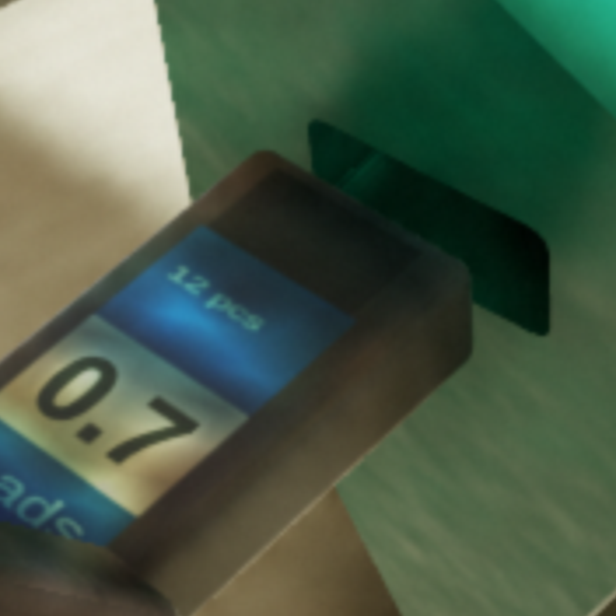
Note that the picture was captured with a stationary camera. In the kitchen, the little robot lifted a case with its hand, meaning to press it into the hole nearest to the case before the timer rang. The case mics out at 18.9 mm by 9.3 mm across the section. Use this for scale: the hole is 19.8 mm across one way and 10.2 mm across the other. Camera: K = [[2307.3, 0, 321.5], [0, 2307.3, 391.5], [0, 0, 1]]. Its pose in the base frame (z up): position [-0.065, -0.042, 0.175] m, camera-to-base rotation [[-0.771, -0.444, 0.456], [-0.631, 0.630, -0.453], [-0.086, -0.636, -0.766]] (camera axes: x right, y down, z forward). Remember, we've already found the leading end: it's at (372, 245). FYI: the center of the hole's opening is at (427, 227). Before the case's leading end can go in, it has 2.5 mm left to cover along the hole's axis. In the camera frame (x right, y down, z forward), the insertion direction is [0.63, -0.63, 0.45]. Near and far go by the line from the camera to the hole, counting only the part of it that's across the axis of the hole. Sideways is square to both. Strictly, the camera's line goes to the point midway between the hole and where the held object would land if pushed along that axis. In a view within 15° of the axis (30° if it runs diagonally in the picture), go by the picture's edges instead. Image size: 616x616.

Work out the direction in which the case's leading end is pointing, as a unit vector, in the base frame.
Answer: [-0.05, -1.00, -0.01]

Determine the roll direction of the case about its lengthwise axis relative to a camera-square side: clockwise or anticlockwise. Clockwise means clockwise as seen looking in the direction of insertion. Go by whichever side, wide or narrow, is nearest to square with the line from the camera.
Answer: Anticlockwise

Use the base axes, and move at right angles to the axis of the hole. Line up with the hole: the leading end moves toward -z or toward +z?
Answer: +z

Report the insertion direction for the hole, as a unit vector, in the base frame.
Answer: [0.00, -1.00, 0.00]

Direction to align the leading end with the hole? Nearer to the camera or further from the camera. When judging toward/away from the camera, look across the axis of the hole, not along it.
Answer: Nearer

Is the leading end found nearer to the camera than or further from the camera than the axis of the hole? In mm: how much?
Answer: 2 mm further

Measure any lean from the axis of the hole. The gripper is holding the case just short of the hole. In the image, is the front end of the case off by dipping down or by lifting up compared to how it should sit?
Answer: down

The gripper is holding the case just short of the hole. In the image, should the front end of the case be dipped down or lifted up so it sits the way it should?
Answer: up

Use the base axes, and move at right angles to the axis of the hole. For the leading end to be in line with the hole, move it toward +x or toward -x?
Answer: -x

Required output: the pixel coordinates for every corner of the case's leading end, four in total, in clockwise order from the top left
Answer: (261, 133), (480, 261), (483, 357), (274, 230)

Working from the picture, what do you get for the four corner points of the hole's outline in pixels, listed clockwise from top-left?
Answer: (305, 112), (549, 236), (550, 343), (318, 219)

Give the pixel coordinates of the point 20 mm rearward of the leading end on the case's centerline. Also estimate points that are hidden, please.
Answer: (161, 428)

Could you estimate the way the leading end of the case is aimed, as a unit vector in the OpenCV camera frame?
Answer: [0.67, -0.60, 0.44]

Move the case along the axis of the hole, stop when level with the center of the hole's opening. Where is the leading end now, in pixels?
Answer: (395, 222)

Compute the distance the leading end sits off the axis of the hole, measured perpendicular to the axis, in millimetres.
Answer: 3
